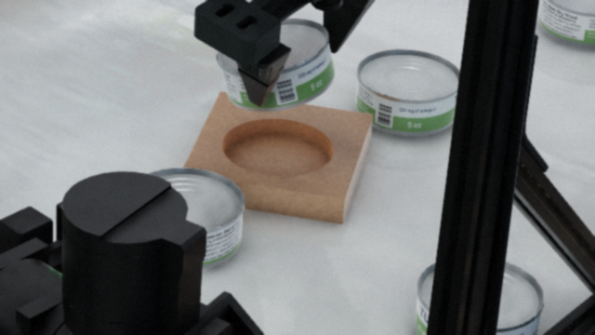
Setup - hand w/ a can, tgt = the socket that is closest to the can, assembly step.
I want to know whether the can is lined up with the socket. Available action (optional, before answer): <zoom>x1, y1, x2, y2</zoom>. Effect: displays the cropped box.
<zoom>180, 30, 360, 210</zoom>
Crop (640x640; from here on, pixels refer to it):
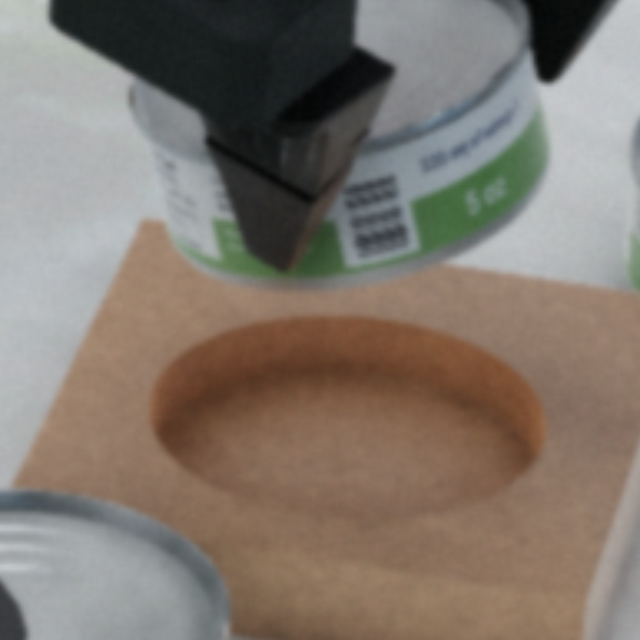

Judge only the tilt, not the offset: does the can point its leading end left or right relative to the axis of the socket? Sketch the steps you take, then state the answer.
Leading end at [362, 200]
10 mm back along its center line: [352, 159]
If it were straight, that would be at [364, 158]
The difference has a component of 12.1 px left
At about 4.74 px/mm, that's 12.1 / 4.74 = 2.6 mm
Its upper end leans asin(2.6 / 10) = 15° that way, so its leading end points right
So: Right

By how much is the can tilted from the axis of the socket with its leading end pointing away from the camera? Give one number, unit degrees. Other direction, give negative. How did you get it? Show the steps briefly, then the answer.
Leading end at [362, 200]
10 mm back along its center line: [352, 159]
If it were straight, that would be at [364, 158]
The difference has a component of 0.2 px away from the camera
At about 2.27 px/mm, that's 0.2 / 2.27 = 0.1 mm
Its upper end leans asin(0.1 / 10) = 1° that way, so its leading end points toward the camera
So: -1

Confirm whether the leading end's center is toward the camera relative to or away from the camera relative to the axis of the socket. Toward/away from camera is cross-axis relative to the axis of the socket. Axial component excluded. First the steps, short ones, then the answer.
Leading end at [362, 200], socket at [347, 415]
Gap along the axis ≈ 43.9 mm
Pushed straight in, it lands at [350, 377]
Its miss has a component of 38.0 px away from the camera
Scale that way ≈ 2.37 px/mm
Offset = 38.0 / 2.37 = 16.0 mm
So: Away

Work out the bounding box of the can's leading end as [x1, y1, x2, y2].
[176, 107, 548, 297]

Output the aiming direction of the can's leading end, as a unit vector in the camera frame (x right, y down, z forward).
[0.20, 0.84, 0.50]

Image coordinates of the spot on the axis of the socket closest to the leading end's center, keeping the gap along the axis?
[359, 236]
